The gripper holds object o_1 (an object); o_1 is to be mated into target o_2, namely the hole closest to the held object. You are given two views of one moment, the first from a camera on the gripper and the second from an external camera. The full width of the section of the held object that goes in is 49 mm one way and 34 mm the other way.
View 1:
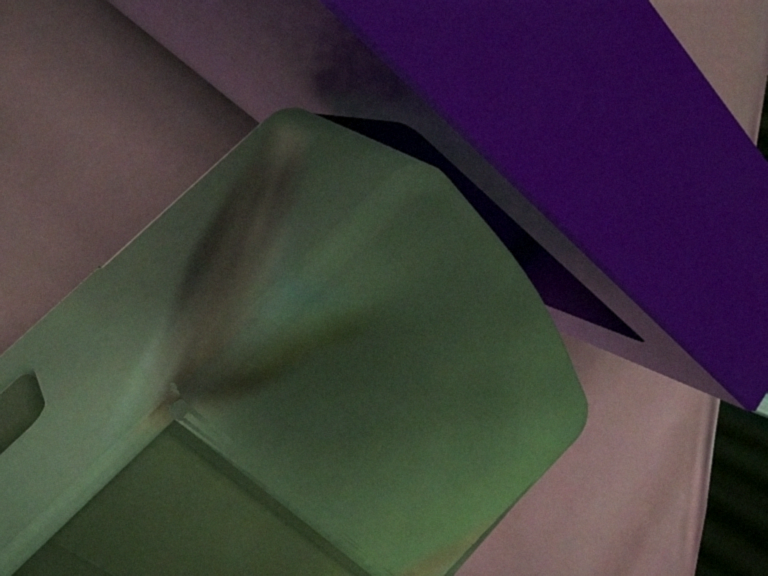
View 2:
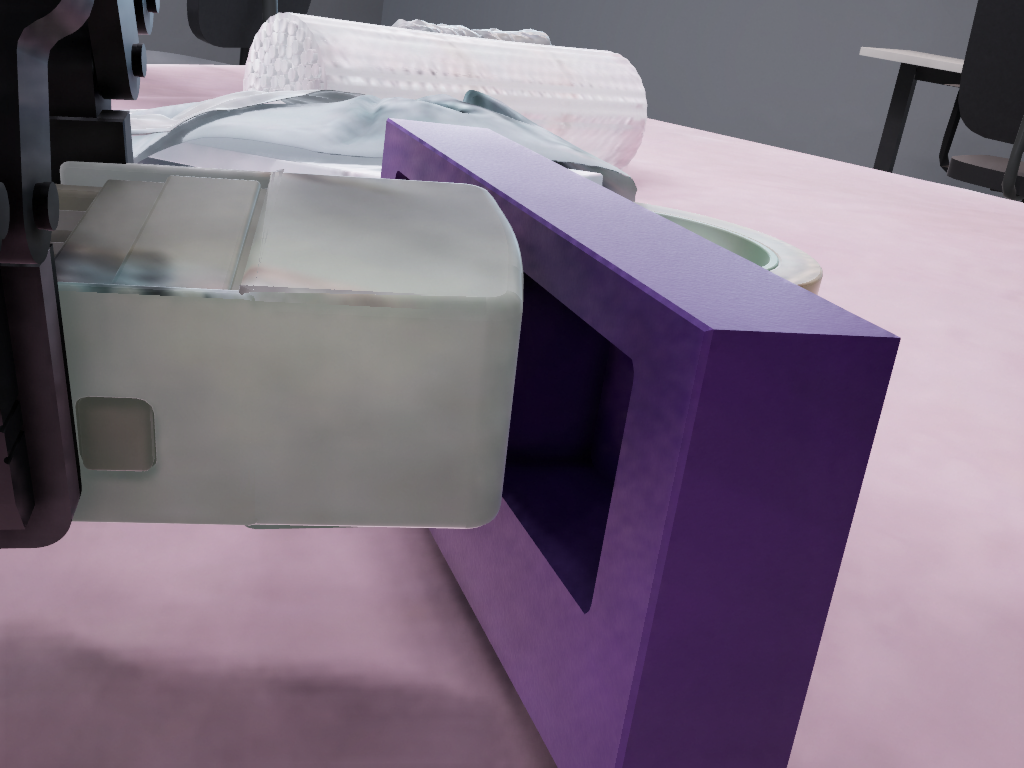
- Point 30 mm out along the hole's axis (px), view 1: (350, 398)
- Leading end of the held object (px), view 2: (509, 344)
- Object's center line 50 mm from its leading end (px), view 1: (174, 526)

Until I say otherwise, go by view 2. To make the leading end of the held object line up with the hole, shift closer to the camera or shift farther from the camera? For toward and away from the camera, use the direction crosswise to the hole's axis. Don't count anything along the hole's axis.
Closer

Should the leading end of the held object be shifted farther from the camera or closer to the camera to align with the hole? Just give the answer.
Closer
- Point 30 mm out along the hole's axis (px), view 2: (342, 418)

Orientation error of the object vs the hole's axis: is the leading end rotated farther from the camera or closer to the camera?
Closer

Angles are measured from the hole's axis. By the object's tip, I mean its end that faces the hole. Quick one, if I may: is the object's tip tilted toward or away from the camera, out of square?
Toward
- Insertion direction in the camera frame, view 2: [0.94, 0.02, 0.35]
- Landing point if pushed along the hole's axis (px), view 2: (540, 345)

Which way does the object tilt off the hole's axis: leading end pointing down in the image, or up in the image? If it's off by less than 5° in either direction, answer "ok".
ok

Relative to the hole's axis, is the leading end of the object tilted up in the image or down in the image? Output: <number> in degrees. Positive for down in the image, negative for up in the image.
1
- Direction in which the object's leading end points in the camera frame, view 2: [0.99, 0.04, 0.14]
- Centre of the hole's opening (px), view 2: (543, 420)
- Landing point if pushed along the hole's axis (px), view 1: (480, 215)
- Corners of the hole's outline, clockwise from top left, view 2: (506, 257), (636, 363), (588, 619), (477, 461)

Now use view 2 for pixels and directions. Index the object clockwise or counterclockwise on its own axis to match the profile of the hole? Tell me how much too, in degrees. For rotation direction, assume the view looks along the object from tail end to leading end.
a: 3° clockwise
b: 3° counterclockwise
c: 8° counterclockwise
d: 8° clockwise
c

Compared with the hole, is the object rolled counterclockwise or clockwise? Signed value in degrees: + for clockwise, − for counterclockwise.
8
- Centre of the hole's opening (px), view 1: (465, 225)
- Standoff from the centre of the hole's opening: 5.0 mm
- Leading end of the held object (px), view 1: (459, 246)
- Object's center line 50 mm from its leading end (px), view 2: (160, 329)

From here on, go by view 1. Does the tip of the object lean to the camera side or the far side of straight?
It leans to the far side, by 4°.

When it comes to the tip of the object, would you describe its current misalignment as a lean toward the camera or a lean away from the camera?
Away

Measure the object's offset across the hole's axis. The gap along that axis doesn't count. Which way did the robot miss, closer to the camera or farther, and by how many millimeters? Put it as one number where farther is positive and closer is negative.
-11.2 mm

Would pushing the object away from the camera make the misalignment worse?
No
